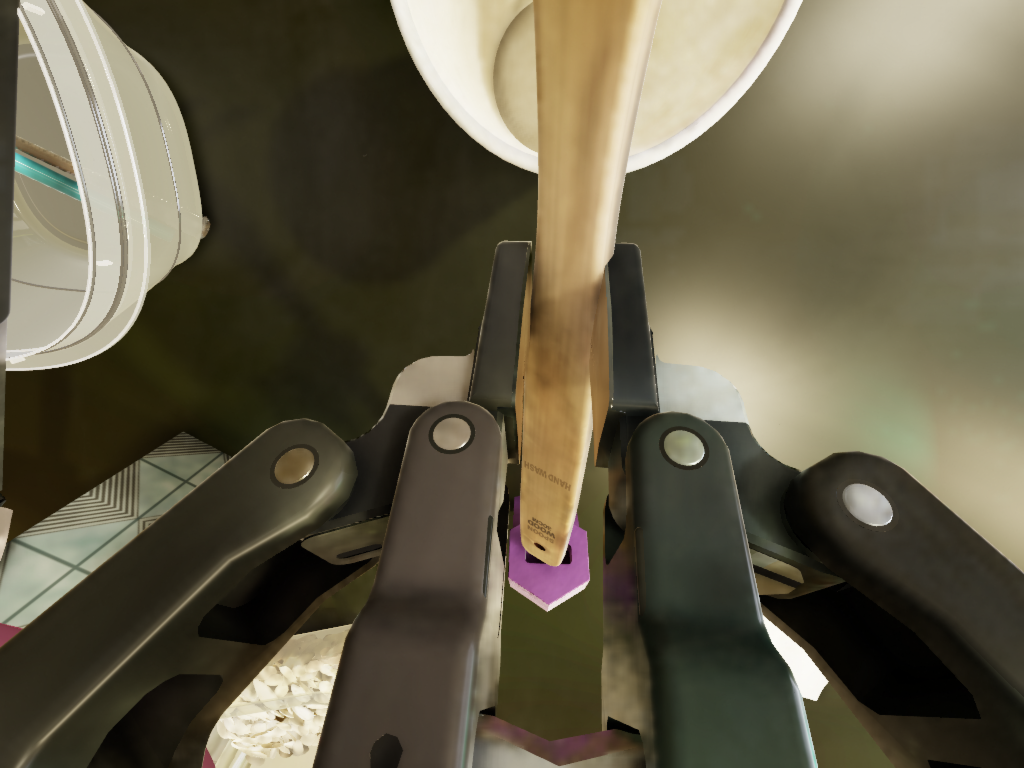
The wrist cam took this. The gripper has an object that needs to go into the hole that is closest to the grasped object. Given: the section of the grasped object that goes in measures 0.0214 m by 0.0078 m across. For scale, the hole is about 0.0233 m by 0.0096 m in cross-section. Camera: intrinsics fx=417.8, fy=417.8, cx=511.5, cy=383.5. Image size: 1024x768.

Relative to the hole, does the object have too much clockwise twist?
Yes.
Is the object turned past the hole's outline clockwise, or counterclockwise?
clockwise
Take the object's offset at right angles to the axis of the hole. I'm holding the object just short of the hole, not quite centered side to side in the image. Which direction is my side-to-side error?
Leftward.
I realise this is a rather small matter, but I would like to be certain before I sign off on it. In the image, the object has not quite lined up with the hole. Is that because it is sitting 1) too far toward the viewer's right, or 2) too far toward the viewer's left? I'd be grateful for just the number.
2
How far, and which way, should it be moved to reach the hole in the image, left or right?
3.0 mm right
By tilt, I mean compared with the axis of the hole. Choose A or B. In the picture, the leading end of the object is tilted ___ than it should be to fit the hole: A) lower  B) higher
A
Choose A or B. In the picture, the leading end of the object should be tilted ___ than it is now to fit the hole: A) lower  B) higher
B
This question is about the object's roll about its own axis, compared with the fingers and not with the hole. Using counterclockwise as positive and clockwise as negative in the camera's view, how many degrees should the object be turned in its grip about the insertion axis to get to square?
+26°
